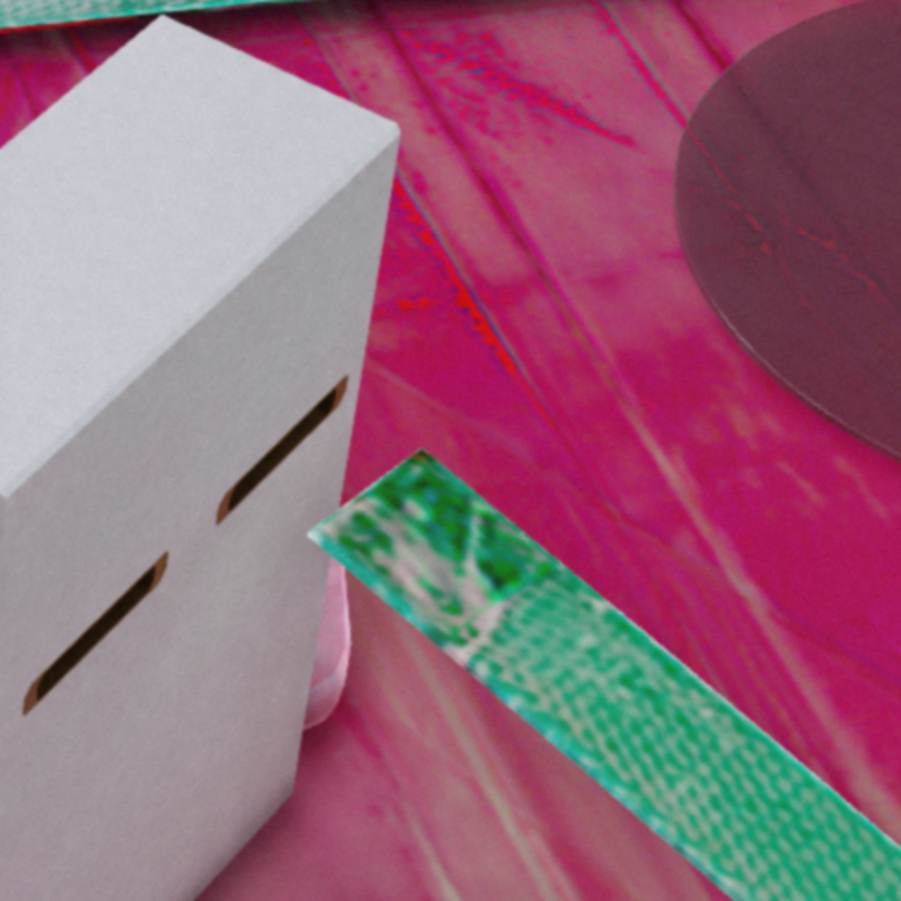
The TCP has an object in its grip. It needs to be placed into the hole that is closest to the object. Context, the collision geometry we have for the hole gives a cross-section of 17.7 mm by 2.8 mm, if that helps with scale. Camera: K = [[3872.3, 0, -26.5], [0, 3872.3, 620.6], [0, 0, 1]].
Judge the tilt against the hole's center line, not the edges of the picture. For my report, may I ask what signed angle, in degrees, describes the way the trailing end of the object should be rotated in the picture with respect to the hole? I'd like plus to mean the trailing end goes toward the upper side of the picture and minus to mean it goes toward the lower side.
+14°

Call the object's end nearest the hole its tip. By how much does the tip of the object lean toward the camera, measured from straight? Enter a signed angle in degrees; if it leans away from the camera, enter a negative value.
2°

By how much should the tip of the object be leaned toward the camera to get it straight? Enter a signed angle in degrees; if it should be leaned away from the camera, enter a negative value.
-2°

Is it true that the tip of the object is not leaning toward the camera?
No
